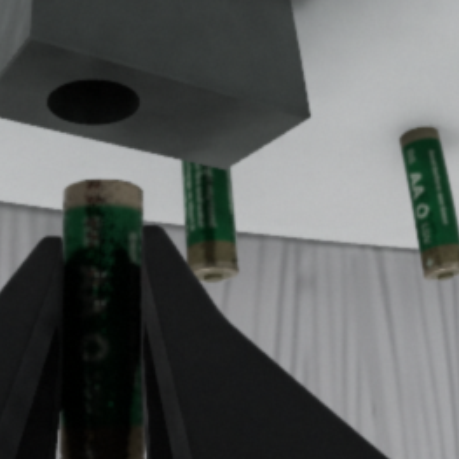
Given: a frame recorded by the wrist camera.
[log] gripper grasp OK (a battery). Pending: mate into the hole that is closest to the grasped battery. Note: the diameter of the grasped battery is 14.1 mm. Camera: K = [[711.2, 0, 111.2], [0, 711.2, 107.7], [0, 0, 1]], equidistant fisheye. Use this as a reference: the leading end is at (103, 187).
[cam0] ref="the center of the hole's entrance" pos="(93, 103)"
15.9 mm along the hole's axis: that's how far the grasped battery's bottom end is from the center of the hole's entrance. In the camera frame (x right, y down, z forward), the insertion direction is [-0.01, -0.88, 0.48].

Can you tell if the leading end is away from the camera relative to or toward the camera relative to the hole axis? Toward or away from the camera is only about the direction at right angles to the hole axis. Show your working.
Leading end at (103, 187), hole at (93, 103)
Gap along the axis ≈ 15.9 mm
Pushed straight in, it lands at (102, 108)
Its miss has a component of 5.5 px away from the camera
Scale that way ≈ 2.62 px/mm
Offset = 5.5 / 2.62 = 2.1 mm
So: Away
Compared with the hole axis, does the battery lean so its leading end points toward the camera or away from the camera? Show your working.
Leading end at (103, 187)
30 mm back along its center line: (102, 359)
If it were straight, that would be at (104, 357)
The difference has a component of 2.8 px away from the camera
At about 0.91 px/mm, that's 2.8 / 0.91 = 3.1 mm
Its tail end leans asin(3.1 / 30) = 6° that way, so its leading end points toward the camera
So: Toward
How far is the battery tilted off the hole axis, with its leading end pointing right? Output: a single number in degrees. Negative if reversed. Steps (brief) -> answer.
Leading end at (103, 187)
30 mm back along its center line: (102, 359)
If it were straight, that would be at (104, 357)
The difference has a component of 1.6 px left
At about 6.1 px/mm, that's 1.6 / 6.1 = 0.3 mm
Its tail end leans asin(0.3 / 30) = 1° that way, so its leading end points right
So: 1
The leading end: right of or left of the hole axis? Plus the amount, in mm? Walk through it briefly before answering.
Leading end at (103, 187), hole at (93, 103)
Gap along the axis ≈ 15.9 mm
Pushed straight in, it lands at (102, 108)
Its miss has a component of 9.1 px right
Scale that way ≈ 5.4 px/mm
Offset = 9.1 / 5.4 = 1.7 mm
So: Right, 1.7 mm
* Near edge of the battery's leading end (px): (103, 175)
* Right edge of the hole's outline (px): (139, 103)
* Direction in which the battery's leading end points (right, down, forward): [0.00, -0.92, 0.39]
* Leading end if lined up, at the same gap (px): (93, 183)
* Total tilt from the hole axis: 6 degrees
